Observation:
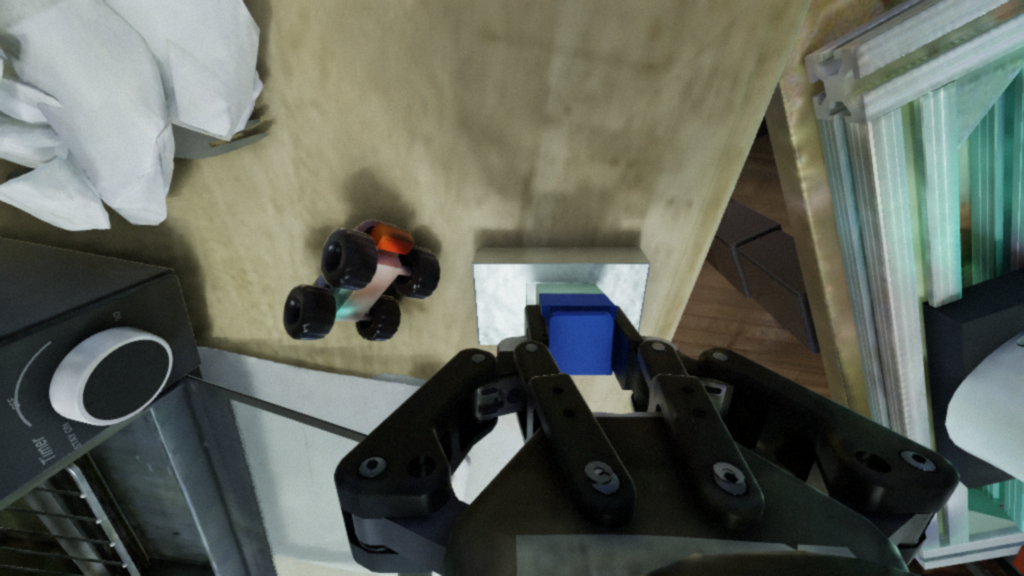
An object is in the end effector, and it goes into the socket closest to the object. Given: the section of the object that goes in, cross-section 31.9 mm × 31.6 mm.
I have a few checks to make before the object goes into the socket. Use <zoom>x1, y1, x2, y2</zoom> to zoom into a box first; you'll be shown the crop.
<zoom>480, 230, 660, 410</zoom>
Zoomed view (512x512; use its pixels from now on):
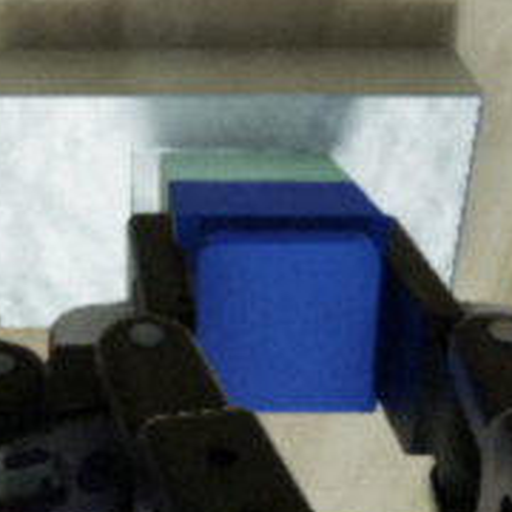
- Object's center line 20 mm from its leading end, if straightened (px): (250, 295)
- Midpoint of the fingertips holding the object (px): (259, 266)
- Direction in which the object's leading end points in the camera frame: [-0.01, -0.23, 0.97]
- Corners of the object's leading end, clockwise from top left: (159, 152), (329, 151), (320, 313), (157, 313)
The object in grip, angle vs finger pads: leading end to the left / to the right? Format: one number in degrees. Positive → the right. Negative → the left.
0
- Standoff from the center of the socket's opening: 7.5 mm
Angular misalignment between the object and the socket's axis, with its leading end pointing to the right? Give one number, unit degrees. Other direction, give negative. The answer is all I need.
-6
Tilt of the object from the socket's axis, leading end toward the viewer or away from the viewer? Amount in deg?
13 deg away
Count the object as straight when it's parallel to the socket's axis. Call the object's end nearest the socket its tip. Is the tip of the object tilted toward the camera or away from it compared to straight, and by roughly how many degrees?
Away from the camera, 13°
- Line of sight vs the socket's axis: 31 deg
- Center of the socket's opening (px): (215, 223)
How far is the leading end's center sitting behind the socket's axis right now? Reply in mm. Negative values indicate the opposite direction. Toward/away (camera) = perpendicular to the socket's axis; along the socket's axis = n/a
-1.6
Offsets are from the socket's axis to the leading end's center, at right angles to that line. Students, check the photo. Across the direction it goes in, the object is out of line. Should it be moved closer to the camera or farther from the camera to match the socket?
Farther
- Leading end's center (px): (241, 234)
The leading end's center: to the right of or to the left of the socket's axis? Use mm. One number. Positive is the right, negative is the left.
4.8
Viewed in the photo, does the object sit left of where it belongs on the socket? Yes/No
No
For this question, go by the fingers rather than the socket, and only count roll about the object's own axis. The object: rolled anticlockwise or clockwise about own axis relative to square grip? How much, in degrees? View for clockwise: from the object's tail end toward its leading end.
0 deg
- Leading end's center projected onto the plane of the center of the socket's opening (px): (238, 213)
